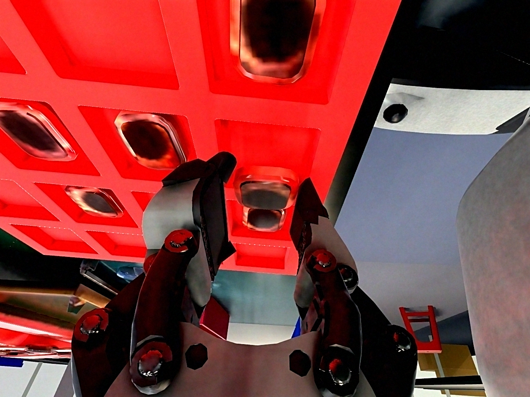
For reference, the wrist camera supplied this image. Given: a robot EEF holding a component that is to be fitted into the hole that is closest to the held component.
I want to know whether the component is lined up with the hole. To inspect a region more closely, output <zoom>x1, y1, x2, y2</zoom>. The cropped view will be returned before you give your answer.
<zoom>170, 70, 370, 270</zoom>
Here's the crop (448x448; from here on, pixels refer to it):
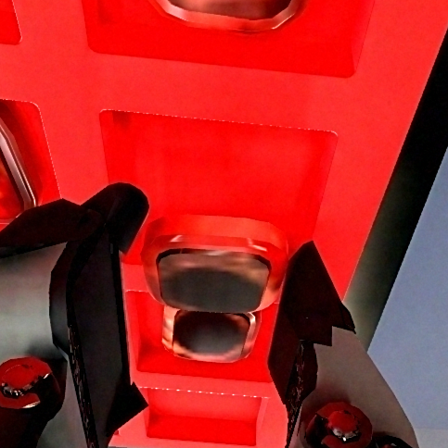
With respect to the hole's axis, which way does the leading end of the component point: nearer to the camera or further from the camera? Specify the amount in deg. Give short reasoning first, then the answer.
If it were straight, the component would be seen about 49° from end-on
It's seen about 62° from end-on
Its back end leans 62 - 49 = 13° further from the camera, so its leading end points nearer to the camera
=> 13° nearer
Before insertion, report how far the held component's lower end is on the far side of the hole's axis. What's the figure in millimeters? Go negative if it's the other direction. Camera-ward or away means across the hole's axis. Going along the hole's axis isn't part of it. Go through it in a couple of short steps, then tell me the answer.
Leading end at (214, 251), hole at (214, 207)
Gap along the axis ≈ 11.5 mm
Pushed straight in, it lands at (217, 216)
Its miss has a component of 8.8 px further from the camera
Scale that way ≈ 2.81 px/mm
Offset = 8.8 / 2.81 = 3.1 mm
=> +3.1
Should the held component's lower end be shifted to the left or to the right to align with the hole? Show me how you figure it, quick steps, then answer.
Leading end at (214, 251), hole at (214, 207)
Gap along the axis ≈ 11.5 mm
Pushed straight in, it lands at (217, 216)
Its miss has a component of 3.1 px to the right
Scale that way ≈ 3.98 px/mm
Offset = 3.1 / 3.98 = 0.8 mm
=> Left
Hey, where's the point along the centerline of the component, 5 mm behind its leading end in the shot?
(213, 269)
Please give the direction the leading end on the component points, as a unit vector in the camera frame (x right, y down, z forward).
[0.06, -0.91, 0.41]
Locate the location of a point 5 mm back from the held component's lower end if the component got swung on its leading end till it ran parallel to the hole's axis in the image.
(213, 267)
